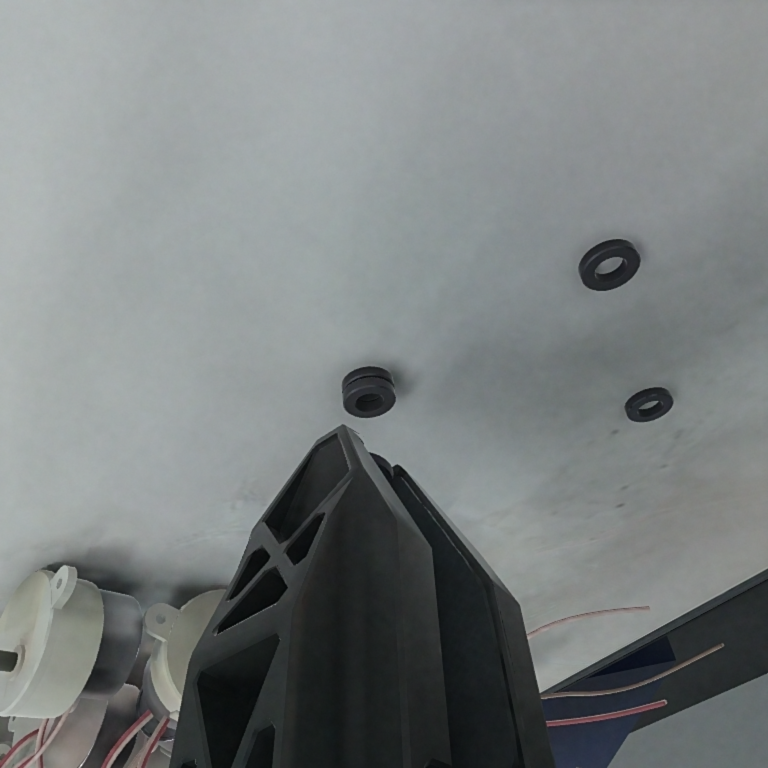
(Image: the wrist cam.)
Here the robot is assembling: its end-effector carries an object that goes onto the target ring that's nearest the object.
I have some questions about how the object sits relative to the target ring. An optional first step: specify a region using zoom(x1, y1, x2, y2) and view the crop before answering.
zoom(280, 310, 490, 520)
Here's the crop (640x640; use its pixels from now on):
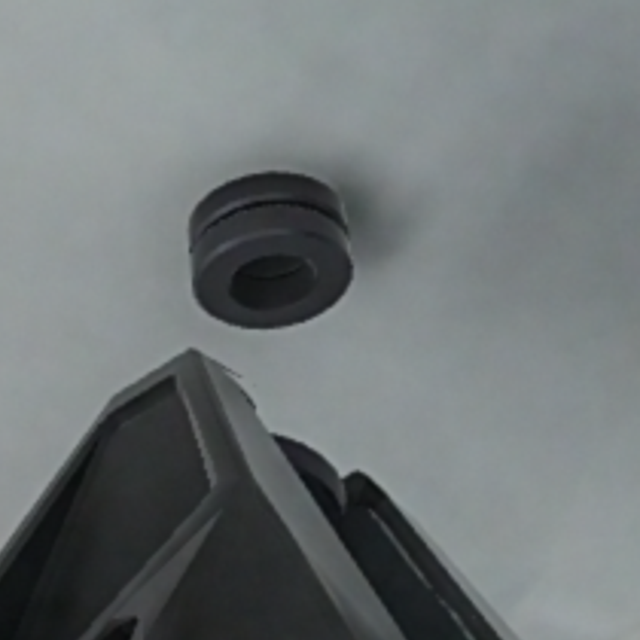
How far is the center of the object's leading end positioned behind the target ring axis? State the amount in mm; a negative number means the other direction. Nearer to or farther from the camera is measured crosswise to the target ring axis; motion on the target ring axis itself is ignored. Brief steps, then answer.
Leading end at (256, 487), target ring at (273, 283)
Gap along the axis ≈ 15.6 mm
Pushed straight on, it lands at (225, 256)
Its miss has a component of 33.6 px toward the viewer
Scale that way ≈ 10.66 px/mm
Offset = 33.6 / 10.66 = 3.2 mm
Answer: -3.2
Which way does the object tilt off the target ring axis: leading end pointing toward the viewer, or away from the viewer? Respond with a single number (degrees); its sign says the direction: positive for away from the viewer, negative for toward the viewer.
+9
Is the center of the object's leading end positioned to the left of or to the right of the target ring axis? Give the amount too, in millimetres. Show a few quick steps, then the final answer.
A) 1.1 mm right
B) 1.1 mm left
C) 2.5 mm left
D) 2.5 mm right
Leading end at (256, 487), target ring at (273, 283)
Gap along the axis ≈ 15.6 mm
Pushed straight on, it lands at (225, 256)
Its miss has a component of 44.0 px to the left
Scale that way ≈ 17.37 px/mm
Offset = 44.0 / 17.37 = 2.5 mm
Answer: C
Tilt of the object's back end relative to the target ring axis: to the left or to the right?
Left
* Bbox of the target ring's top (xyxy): [192, 231, 353, 332]
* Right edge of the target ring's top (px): (354, 272)
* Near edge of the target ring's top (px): (266, 232)
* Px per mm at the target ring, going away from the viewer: 10.5
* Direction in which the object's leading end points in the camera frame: [0.06, -0.68, 0.73]
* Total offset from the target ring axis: 4.0 mm
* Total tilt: 14°
